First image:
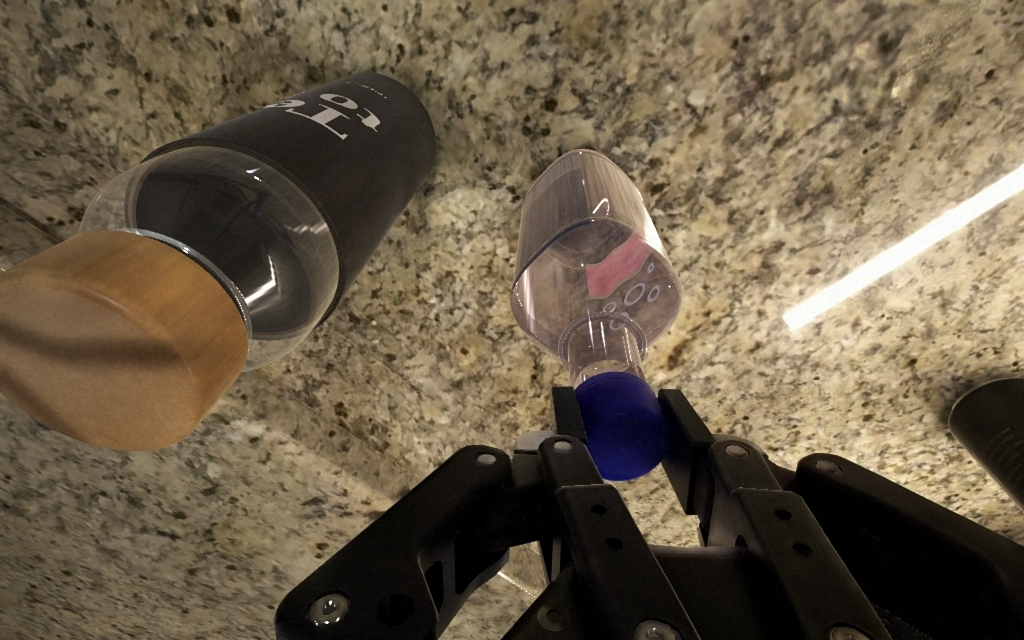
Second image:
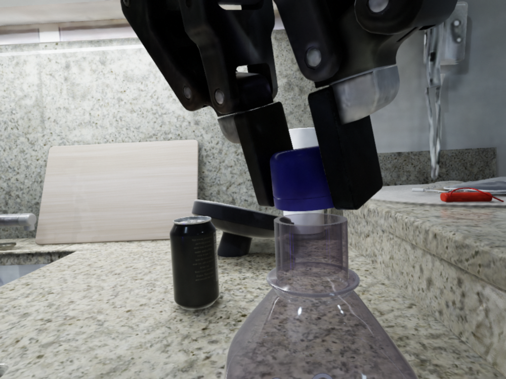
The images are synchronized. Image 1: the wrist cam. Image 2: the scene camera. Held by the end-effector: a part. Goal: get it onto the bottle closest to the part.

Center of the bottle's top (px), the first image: x=607, y=385
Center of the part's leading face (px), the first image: x=611, y=409
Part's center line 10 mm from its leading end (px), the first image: x=616, y=428
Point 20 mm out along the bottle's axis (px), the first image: x=614, y=428
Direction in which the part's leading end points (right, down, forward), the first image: [0.02, -0.44, 0.90]
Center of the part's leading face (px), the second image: x=315, y=201
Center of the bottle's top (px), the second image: x=309, y=218
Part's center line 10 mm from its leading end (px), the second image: x=311, y=174
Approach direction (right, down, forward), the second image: [0.05, 1.00, 0.08]
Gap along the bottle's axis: 5 mm
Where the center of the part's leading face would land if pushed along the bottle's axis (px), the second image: x=315, y=216
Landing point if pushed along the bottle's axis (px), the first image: x=610, y=398
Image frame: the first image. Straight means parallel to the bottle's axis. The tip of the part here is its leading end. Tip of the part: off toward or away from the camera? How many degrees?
Away, 5.3°
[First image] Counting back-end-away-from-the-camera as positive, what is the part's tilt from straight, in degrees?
-5.3 degrees
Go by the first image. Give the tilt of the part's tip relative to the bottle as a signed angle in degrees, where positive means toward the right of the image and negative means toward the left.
-3.4°
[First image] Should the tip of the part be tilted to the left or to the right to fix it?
The tip should be tilted to the right.
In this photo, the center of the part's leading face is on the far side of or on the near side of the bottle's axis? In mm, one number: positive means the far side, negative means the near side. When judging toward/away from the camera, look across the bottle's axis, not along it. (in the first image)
6
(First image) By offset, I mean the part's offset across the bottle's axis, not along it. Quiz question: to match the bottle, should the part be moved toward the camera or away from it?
Toward it
